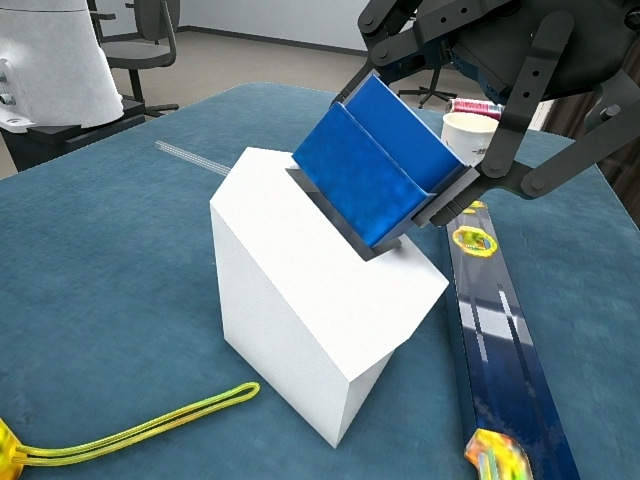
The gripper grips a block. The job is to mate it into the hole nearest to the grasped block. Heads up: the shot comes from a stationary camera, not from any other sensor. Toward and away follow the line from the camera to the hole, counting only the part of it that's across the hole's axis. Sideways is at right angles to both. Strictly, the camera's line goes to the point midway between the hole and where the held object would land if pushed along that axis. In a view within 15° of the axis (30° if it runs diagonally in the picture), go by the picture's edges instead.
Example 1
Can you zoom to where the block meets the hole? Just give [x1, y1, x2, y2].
[240, 70, 490, 320]
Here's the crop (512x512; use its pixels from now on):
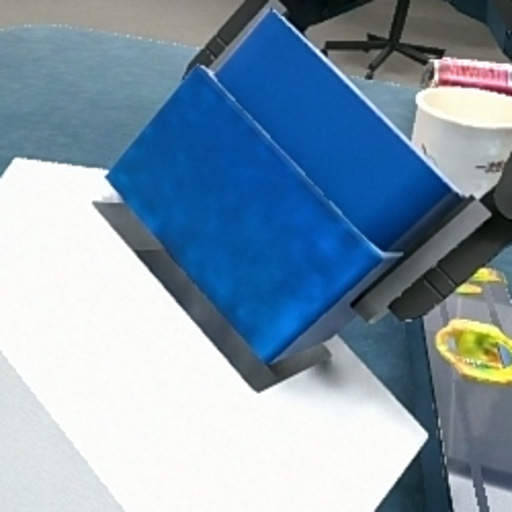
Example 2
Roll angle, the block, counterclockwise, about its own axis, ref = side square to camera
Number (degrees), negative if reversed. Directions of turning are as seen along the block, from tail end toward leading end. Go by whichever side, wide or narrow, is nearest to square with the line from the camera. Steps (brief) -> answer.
Across its leading end, its midline runs from [157, 184] to [303, 350]
Square to the camera, that would run from [147, 185] to [309, 344]
So it's rolled about 15° clockwise
=> -15
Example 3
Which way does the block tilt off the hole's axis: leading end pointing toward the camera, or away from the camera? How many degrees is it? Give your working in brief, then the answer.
If it were straight, the block would be seen about 72° from end-on
It's seen about 74° from end-on
Its tail end leans 74 - 72 = 2° away from the camera, so its leading end points toward the camera
=> 2° toward
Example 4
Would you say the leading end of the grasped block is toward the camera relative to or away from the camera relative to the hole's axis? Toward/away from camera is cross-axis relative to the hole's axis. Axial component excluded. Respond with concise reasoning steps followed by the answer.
Leading end at [228, 264], hole at [223, 285]
Gap along the axis ≈ 4.3 mm
Pushed straight in, it lands at [218, 275]
Its miss has a component of 4.0 px away from the camera
Scale that way ≈ 1.2 px/mm
Offset = 4.0 / 1.2 = 3.3 mm
=> Away
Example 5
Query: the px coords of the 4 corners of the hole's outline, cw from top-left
[88, 200], [199, 208], [334, 355], [256, 394]
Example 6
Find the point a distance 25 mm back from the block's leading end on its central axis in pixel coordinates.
[293, 198]
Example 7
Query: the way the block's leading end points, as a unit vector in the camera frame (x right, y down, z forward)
[-0.65, 0.65, 0.40]
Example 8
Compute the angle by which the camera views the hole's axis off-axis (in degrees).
71
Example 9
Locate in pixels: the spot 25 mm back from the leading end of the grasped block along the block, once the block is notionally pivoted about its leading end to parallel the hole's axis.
[291, 197]
